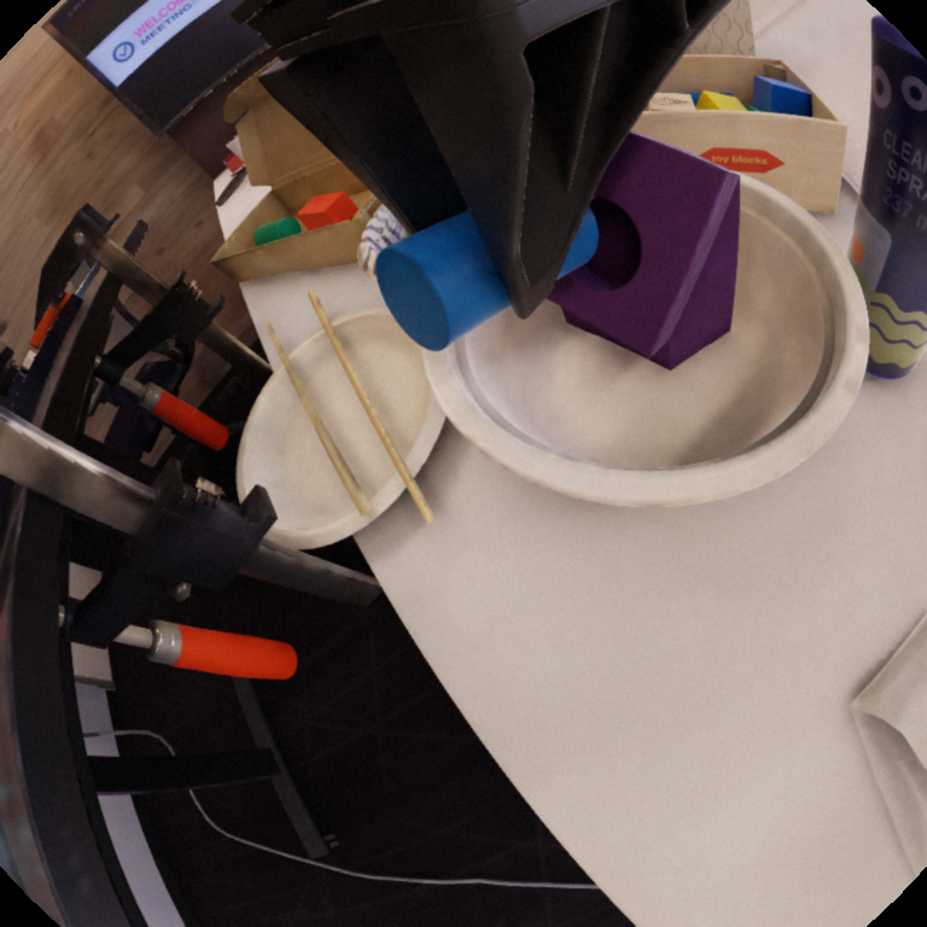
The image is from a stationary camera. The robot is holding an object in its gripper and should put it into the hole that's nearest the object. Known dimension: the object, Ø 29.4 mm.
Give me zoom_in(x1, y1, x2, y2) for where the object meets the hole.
zoom_in(360, 0, 710, 350)
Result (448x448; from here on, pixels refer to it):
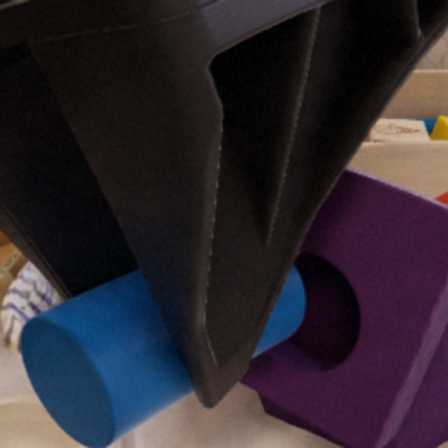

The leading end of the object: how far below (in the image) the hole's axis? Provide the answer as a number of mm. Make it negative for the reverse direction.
-9.0

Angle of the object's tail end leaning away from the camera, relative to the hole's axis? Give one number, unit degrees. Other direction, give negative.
+10.4

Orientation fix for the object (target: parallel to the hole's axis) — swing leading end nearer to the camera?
No

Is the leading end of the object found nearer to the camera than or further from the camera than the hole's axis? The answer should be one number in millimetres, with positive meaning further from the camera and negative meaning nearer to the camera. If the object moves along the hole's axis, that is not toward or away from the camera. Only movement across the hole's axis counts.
+7.0

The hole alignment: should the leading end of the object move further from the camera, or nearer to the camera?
Nearer

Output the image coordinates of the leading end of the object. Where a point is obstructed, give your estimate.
(256, 288)

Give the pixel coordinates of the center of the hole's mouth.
(300, 313)

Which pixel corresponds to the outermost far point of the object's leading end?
(218, 299)

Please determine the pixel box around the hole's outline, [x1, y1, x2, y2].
[246, 251, 360, 373]

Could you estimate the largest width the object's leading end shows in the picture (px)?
117

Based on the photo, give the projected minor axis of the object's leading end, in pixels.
84

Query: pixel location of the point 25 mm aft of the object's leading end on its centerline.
(187, 320)

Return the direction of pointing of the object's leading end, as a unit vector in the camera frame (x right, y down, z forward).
[0.74, -0.60, 0.31]

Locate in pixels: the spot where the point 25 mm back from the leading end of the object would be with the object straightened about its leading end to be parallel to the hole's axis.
(195, 302)

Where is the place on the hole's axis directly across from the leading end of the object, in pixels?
(291, 316)

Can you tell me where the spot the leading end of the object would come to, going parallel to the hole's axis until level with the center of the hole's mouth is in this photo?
(267, 285)

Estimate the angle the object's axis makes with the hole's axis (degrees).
12.6
